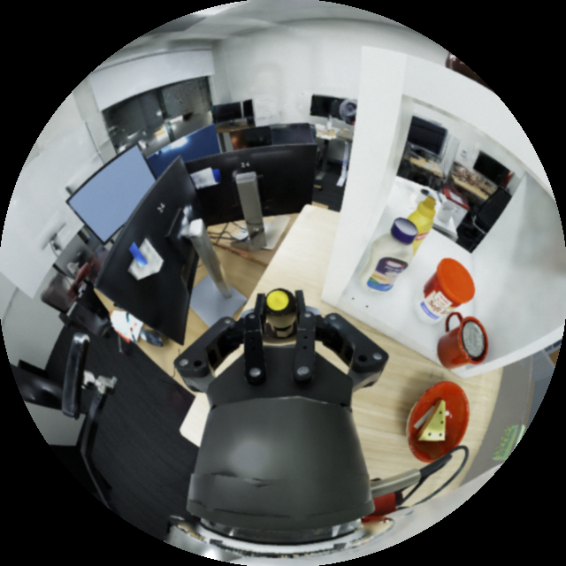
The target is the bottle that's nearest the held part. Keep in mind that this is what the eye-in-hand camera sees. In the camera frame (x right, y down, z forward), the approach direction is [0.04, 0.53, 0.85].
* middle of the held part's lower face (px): (281, 312)
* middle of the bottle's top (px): (281, 321)
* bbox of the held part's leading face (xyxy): [265, 298, 296, 328]
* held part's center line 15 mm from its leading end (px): (280, 306)
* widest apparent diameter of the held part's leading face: 32 px
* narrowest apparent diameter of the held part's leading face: 29 px
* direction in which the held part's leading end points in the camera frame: [0.03, 0.52, 0.85]
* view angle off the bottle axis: 21.0°
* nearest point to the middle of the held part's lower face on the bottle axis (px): (280, 310)

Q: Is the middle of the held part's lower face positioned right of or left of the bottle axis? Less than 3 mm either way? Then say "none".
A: none

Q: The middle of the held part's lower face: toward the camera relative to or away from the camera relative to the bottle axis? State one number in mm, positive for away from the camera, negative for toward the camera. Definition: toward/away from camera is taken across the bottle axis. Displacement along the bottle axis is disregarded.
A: -3.2

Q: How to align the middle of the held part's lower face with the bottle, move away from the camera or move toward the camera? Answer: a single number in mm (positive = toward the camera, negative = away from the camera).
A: -3.2

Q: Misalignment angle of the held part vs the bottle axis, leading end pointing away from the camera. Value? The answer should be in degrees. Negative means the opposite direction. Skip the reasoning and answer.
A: 0.5
